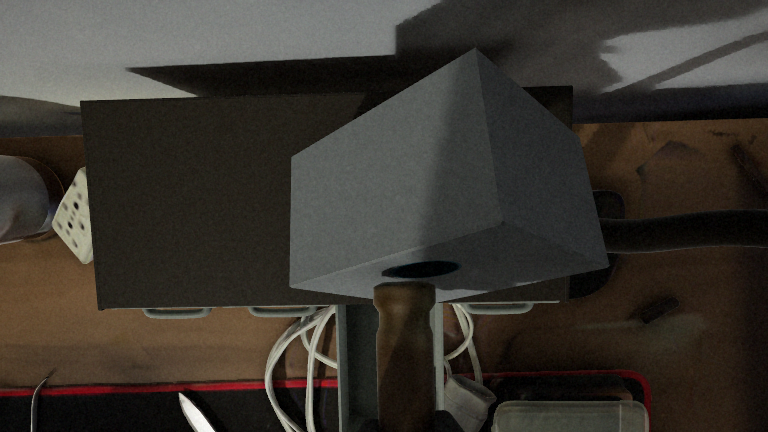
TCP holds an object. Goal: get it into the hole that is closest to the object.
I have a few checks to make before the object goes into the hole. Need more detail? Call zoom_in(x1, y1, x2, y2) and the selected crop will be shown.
zoom_in(260, 132, 560, 432)
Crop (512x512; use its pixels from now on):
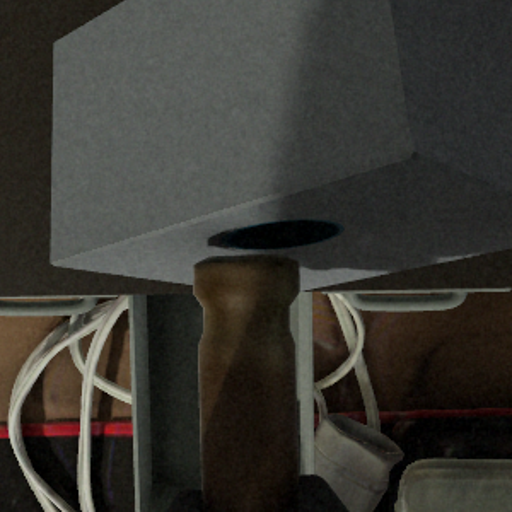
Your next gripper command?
Swing the object's tail end 11° to the near side, pivoting on its leading end. Move the object 5.3 mm right and 2.3 mm to the far side. Then guide it straight in.
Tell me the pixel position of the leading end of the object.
[245, 254]
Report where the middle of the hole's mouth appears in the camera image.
[282, 235]
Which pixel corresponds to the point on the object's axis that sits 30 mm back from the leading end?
[258, 484]
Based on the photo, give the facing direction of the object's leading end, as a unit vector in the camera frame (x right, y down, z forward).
[-0.05, -0.98, 0.17]
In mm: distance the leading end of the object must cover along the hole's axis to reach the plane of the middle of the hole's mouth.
2.9 mm
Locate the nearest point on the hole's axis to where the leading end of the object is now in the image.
[283, 255]
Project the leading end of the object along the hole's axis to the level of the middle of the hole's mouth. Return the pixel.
[244, 234]
